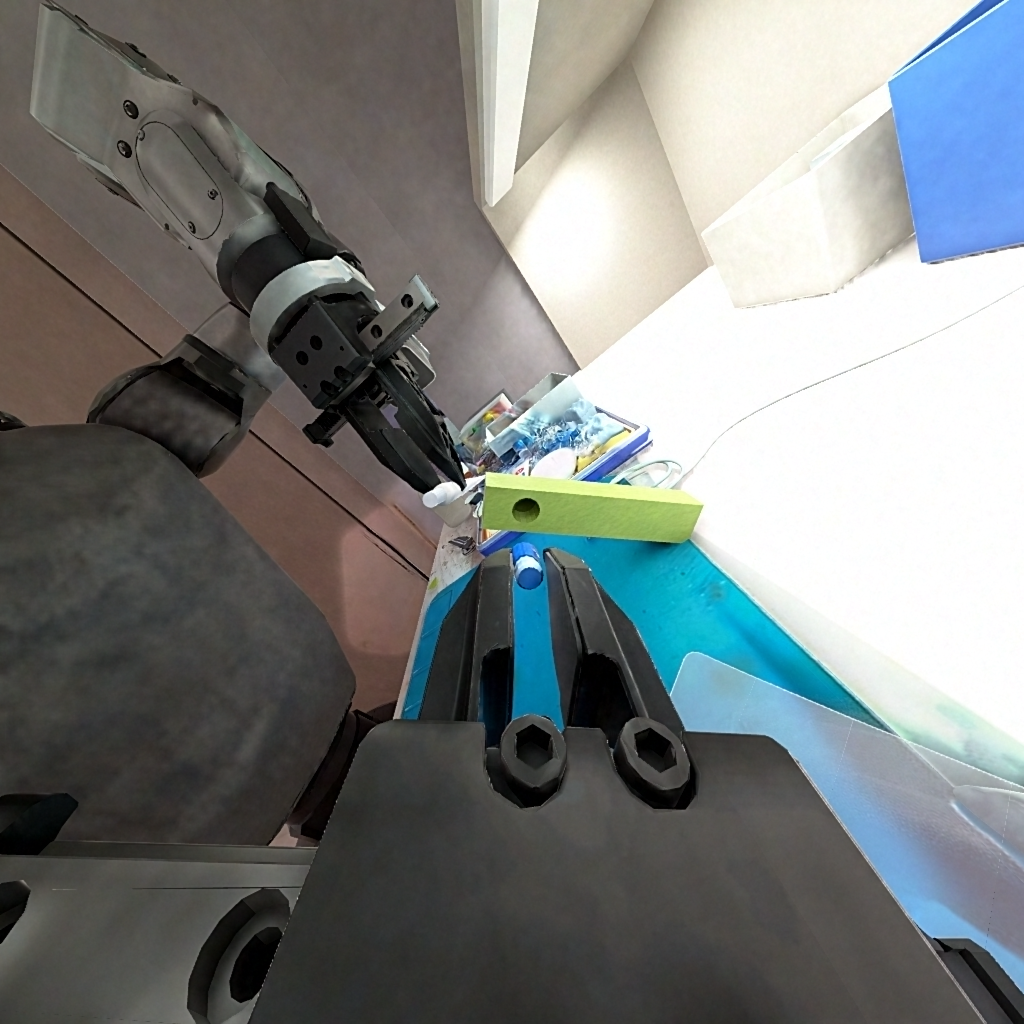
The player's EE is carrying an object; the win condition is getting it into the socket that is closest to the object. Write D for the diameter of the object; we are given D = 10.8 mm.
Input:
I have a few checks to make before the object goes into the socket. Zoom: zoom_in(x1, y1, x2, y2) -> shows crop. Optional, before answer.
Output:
zoom_in(450, 490, 610, 650)
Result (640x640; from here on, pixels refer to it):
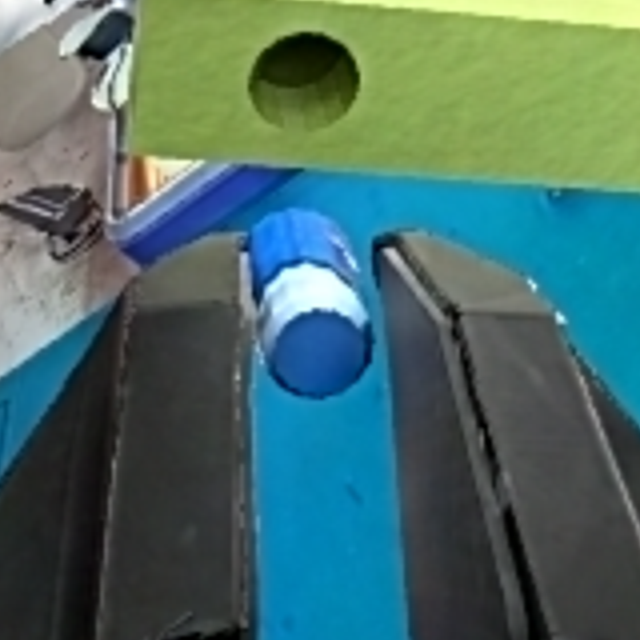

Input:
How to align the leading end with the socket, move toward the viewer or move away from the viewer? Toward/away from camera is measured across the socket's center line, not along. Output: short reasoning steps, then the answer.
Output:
Leading end at (294, 262), socket at (304, 83)
Gap along the axis ≈ 27.7 mm
Pushed straight in, it lands at (267, 122)
Its miss has a component of 30.2 px away from the viewer
Scale that way ≈ 7.9 px/mm
Offset = 30.2 / 7.9 = 3.8 mm
Answer: toward

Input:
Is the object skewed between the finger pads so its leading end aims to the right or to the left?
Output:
left

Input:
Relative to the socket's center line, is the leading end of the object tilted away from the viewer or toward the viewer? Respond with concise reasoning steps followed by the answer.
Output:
Leading end at (294, 262)
10 mm back along its center line: (306, 305)
If it were straight, that would be at (306, 328)
The difference has a component of 21.1 px toward the viewer
At about 9.43 px/mm, that's 21.1 / 9.43 = 2.2 mm
Its tail end leans asin(2.2 / 10) = 13° that way, so its leading end points away from the viewer
Answer: away

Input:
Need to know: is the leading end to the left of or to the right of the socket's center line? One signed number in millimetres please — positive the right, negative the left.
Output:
-5.0
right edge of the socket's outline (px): (359, 70)
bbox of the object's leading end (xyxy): [235, 206, 352, 317]
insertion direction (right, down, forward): [-0.08, -0.44, 0.89]
